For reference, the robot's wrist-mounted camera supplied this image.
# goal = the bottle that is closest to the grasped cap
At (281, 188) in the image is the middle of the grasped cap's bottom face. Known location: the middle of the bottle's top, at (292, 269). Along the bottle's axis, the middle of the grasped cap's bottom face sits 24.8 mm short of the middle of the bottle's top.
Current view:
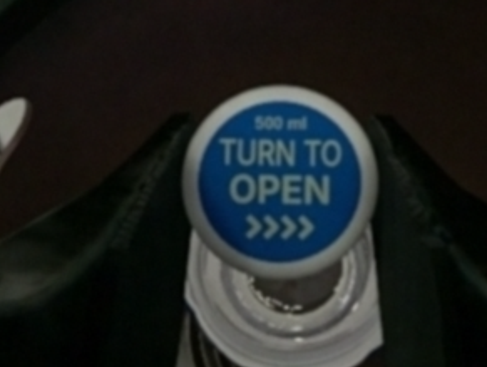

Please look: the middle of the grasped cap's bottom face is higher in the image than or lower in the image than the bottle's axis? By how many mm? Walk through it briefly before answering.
Leading end at (281, 188), bottle at (292, 269)
Gap along the axis ≈ 24.8 mm
Pushed straight on, it lands at (285, 199)
Its miss has a component of 69.6 px up in the image
Scale that way ≈ 5.06 px/mm
Offset = 69.6 / 5.06 = 13.8 mm
Final answer: 13.8 mm higher
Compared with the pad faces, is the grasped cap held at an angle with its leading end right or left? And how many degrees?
0 degrees
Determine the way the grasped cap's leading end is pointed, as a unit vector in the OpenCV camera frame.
[0.01, 0.31, 0.95]
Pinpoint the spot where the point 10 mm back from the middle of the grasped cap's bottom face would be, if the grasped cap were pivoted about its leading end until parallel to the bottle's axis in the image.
(279, 182)
